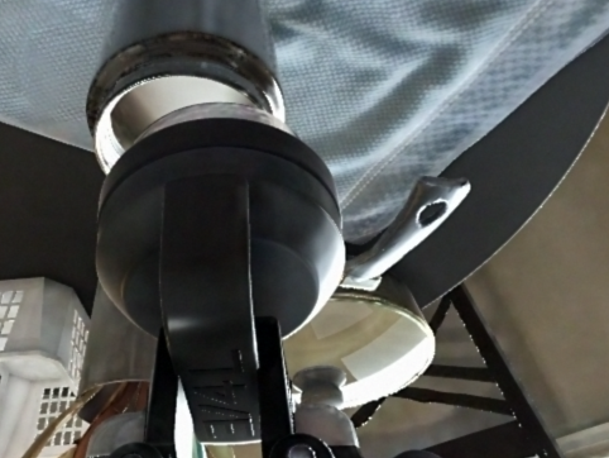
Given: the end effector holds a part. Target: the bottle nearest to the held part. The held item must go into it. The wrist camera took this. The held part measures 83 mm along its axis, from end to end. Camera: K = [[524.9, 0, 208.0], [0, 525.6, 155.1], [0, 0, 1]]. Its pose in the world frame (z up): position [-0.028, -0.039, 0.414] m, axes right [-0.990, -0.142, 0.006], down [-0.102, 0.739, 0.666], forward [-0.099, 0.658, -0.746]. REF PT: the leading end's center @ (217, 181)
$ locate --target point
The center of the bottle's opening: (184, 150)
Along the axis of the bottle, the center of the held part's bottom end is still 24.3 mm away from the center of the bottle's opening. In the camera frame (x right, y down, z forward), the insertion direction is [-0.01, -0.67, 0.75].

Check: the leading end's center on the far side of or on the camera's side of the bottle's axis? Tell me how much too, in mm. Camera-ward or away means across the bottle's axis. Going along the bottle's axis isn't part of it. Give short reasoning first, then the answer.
Leading end at (217, 181), bottle at (184, 150)
Gap along the axis ≈ 24.3 mm
Pushed straight in, it lands at (216, 138)
Its miss has a component of 12.0 px towards the camera
Scale that way ≈ 1.89 px/mm
Offset = 12.0 / 1.89 = 6.3 mm
Answer: Camera's side, 6.3 mm

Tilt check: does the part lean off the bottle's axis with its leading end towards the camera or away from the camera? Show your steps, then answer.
If it were straight, the part would be seen about 45° from end-on
It's seen about 40° from end-on
Its rear end leans 45 - 40 = 5° towards the camera, so its leading end points away from the camera
Answer: Away

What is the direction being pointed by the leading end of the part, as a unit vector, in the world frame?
[-0.02, 0.08, -1.00]

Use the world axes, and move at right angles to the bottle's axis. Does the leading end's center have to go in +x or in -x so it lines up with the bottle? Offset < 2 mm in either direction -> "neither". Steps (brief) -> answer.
Move right ≈ -12.8 mm, along [-0.99, -0.13, 0.00]
Move away from the camera ≈ 6.3 mm, along [-0.13, 0.99, 0.00]
x: -12.8 × -0.99 + 6.3 × -0.13 = 11.9 mm
Answer: +x

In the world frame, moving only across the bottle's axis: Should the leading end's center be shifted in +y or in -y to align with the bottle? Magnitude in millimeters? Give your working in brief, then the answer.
Move right ≈ -12.8 mm, along [-0.99, -0.13, 0.00]
Move away from the camera ≈ 6.3 mm, along [-0.13, 0.99, 0.00]
y: -12.8 × -0.13 + 6.3 × 0.99 = 7.9 mm
Answer: +y, 7.9 mm

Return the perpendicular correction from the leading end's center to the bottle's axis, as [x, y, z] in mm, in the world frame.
[11.9, 7.9, 0.0]

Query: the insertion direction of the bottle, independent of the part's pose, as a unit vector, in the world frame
[0.00, 0.00, -1.00]

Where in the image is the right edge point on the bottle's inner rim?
(271, 150)

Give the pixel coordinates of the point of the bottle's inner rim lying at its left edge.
(97, 149)

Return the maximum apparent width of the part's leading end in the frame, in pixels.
187 px

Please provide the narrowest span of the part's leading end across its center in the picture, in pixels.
143 px

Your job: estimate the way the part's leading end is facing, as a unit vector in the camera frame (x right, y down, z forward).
[0.00, -0.60, 0.80]
